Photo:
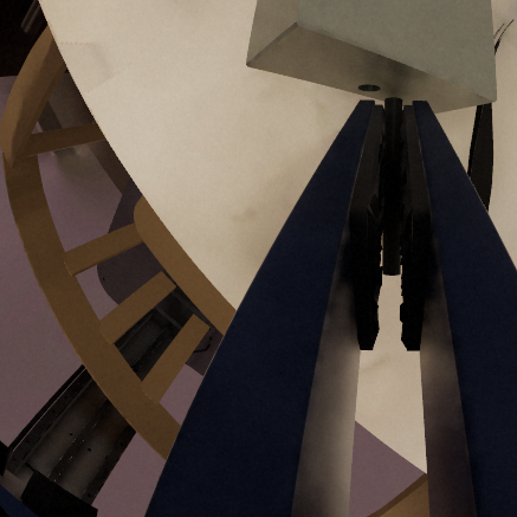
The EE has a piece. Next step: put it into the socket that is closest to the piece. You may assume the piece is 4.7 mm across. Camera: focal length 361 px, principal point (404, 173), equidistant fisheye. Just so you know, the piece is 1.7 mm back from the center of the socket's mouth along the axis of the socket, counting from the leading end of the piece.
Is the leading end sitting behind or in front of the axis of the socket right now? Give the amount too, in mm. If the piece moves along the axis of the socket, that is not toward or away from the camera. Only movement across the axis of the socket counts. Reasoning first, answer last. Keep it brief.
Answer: Leading end at (393, 99), socket at (369, 88)
Gap along the axis ≈ 1.7 mm
Pushed straight in, it lands at (393, 93)
Its miss has a component of 4.9 px away from the viewer
Scale that way ≈ 1.19 px/mm
Offset = 4.9 / 1.19 = 4.1 mm
Final answer: 4.1 mm behind

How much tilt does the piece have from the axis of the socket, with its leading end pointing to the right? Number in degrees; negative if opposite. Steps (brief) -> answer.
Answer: Leading end at (393, 99)
30 mm back along its center line: (392, 215)
If it were straight, that would be at (390, 215)
The difference has a component of 1.5 px to the right
At about 3.95 px/mm, that's 1.5 / 3.95 = 0.4 mm
Its rear end leans asin(0.4 / 30) = 1° that way, so its leading end points to the left
Final answer: -1

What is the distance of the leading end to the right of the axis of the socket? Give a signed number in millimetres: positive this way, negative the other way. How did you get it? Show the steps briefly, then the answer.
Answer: Leading end at (393, 99), socket at (369, 88)
Gap along the axis ≈ 1.7 mm
Pushed straight in, it lands at (393, 93)
Its miss has a component of 25.0 px to the right
Scale that way ≈ 3.88 px/mm
Offset = 25.0 / 3.88 = 6.4 mm
Final answer: 6.4
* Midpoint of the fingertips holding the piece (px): (392, 152)
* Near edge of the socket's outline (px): (368, 84)
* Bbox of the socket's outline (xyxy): [357, 84, 380, 91]
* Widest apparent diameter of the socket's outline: 23 px
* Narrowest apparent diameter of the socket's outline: 7 px
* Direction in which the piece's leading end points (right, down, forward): [0.01, -1.00, 0.08]
